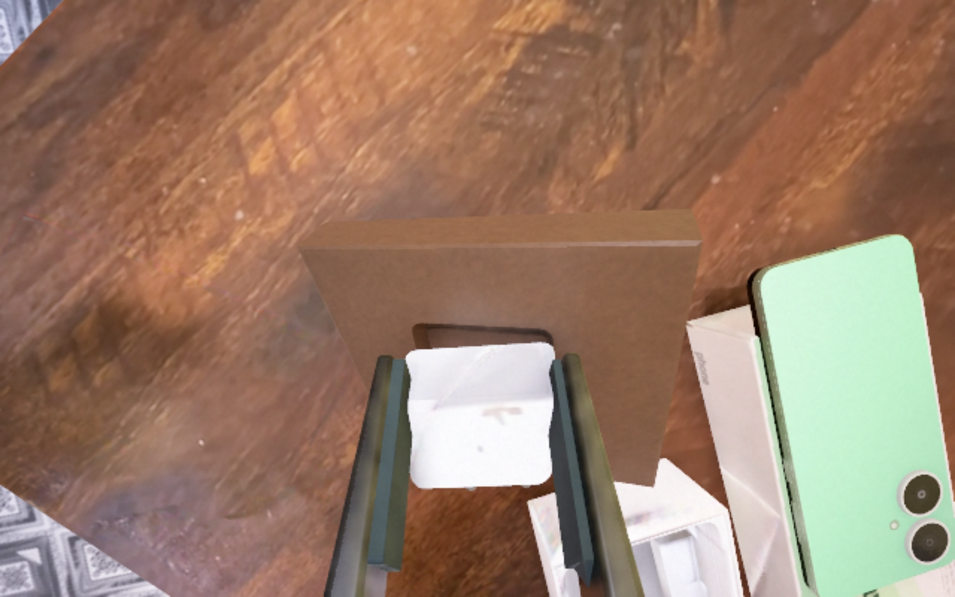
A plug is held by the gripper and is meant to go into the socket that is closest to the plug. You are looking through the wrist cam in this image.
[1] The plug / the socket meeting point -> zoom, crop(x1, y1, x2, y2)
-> crop(300, 210, 590, 500)
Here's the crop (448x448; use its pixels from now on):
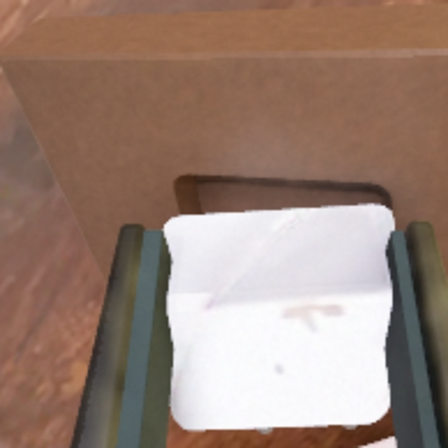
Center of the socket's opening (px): (284, 256)
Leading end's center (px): (278, 277)
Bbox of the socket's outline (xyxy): [158, 172, 398, 332]
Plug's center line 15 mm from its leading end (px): (278, 339)
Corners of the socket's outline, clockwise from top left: (158, 172), (389, 183), (398, 332), (206, 309)
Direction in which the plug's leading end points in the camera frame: [0.01, -0.61, 0.79]
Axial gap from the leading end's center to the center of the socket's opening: 8.1 mm
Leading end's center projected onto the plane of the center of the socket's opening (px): (287, 248)
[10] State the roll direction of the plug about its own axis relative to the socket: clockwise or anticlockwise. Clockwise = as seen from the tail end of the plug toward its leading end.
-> Clockwise
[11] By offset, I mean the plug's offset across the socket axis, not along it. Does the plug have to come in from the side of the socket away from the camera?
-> No
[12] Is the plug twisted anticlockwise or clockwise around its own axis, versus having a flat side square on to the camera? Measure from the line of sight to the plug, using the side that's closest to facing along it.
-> Anticlockwise
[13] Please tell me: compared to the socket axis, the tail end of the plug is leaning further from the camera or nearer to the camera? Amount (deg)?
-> 3 degrees nearer
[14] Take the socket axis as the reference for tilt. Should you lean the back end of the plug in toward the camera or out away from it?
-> away
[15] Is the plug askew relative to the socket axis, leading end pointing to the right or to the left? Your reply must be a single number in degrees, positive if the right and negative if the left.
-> -14
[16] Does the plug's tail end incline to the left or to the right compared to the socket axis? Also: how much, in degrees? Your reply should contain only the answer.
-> 14 degrees right
